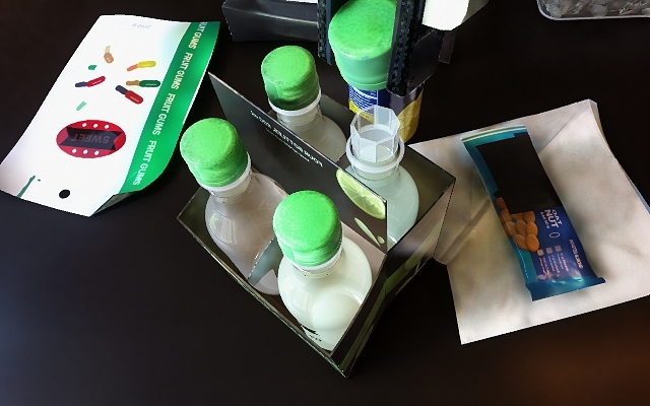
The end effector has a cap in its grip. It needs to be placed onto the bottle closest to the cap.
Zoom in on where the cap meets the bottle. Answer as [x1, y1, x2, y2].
[290, 0, 520, 230]
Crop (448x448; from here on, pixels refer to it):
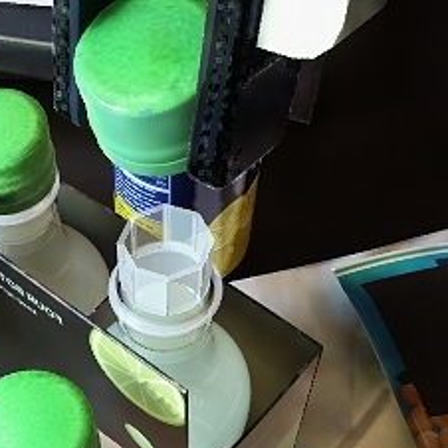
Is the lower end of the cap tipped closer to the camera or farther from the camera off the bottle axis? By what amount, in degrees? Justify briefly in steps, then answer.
Lower end at [166, 113]
10 mm back along its center line: [155, 77]
If it were straight, that would be at [166, 69]
The difference has a component of 6.3 px closer to the camera
At about 4.31 px/mm, that's 6.3 / 4.31 = 1.5 mm
Its upper end leans asin(1.5 / 10) = 9° that way, so its lower end points farther from the camera
So: 9° farther
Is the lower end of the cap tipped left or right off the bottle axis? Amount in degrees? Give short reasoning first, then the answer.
Lower end at [166, 113]
10 mm back along its center line: [155, 77]
If it were straight, that would be at [166, 69]
The difference has a component of 10.6 px left
At about 6.04 px/mm, that's 10.6 / 6.04 = 1.8 mm
Its upper end leans asin(1.8 / 10) = 10° that way, so its lower end points right
So: 10° right
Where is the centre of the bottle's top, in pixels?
[165, 241]
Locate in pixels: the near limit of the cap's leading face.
[167, 176]
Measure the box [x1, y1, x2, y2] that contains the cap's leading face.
[96, 53, 239, 177]
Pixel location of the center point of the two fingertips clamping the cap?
[169, 127]
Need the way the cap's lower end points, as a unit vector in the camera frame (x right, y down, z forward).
[0.28, 0.31, 0.91]
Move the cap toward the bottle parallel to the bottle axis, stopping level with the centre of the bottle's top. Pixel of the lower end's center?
[165, 239]
